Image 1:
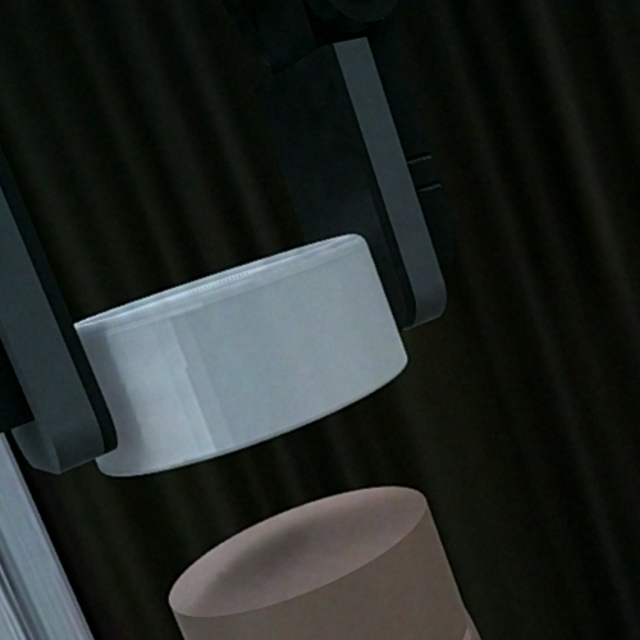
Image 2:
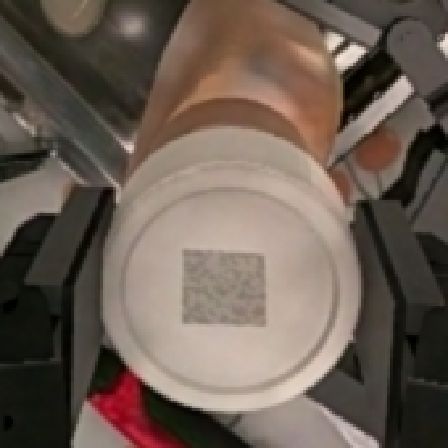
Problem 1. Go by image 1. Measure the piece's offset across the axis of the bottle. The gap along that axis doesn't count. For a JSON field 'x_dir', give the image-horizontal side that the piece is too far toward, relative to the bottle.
right

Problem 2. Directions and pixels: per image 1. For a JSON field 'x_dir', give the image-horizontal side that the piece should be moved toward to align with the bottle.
left

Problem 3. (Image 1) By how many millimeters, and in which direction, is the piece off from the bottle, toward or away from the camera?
3 mm toward the camera
